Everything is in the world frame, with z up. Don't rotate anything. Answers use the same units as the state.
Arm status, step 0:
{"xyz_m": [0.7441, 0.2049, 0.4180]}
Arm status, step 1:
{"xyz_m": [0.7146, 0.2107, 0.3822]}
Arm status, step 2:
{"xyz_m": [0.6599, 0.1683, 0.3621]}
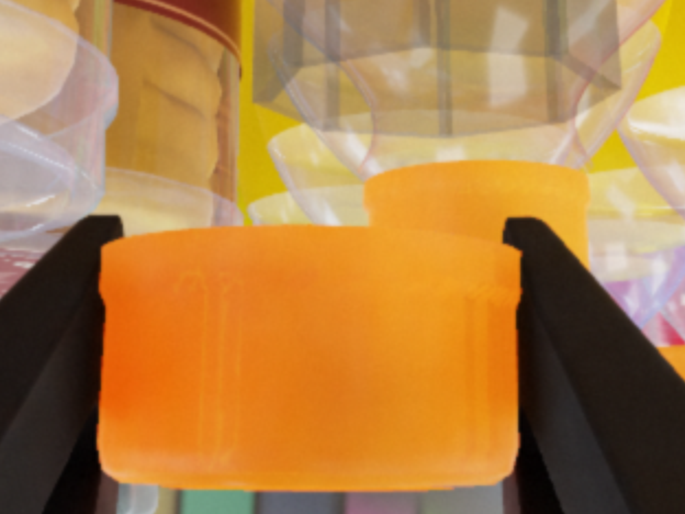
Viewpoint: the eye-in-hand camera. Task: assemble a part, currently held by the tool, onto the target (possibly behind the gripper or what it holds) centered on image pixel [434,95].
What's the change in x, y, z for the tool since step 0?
[-0.0842, -0.0366, -0.0559]
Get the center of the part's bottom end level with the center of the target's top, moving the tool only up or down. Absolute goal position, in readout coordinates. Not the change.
[0.6599, 0.1683, 0.3524]
